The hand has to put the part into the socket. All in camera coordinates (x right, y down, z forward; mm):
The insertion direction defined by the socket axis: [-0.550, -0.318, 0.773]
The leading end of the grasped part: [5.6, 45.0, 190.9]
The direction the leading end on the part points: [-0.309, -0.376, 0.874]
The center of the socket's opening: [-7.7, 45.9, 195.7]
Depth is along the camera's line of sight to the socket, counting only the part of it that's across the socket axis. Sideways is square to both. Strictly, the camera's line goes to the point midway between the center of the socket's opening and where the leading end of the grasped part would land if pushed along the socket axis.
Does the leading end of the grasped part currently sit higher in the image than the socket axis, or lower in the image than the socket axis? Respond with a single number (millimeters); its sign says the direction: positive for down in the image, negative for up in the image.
-9

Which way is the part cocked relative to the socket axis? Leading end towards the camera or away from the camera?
away

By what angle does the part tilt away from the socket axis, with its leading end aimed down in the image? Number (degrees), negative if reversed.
-12.7

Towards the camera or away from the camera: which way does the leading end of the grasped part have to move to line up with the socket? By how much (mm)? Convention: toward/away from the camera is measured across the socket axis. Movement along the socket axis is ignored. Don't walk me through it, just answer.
3 mm towards
